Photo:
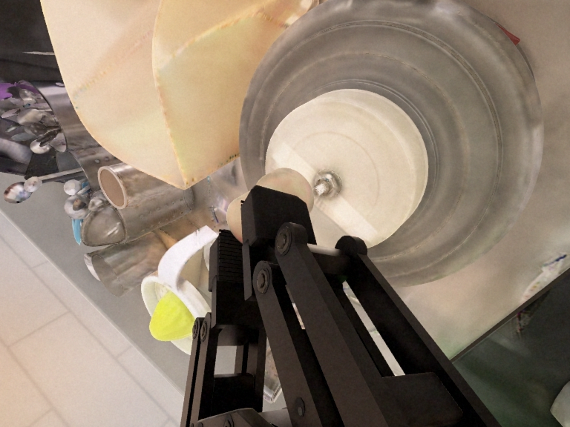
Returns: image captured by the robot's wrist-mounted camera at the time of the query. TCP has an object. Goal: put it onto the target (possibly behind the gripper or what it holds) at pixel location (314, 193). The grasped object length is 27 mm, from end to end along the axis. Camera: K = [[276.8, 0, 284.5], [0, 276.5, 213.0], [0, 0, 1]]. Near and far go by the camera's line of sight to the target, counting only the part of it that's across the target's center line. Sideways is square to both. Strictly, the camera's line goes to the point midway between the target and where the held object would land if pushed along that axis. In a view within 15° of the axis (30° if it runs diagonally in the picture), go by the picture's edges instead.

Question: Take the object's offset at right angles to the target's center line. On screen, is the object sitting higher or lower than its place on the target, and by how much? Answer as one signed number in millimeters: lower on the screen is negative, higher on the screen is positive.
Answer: +5.9 mm
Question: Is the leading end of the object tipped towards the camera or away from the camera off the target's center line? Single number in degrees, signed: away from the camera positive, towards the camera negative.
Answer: 1
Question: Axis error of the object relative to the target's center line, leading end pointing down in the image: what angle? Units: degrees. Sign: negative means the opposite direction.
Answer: -2
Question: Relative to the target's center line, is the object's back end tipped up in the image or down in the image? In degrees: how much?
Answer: Down, 2°
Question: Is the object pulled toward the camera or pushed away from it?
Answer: pulled
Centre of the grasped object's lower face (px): [288, 194]
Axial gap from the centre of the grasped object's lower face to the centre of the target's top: 29.2 mm
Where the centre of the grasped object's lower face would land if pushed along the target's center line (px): [321, 173]
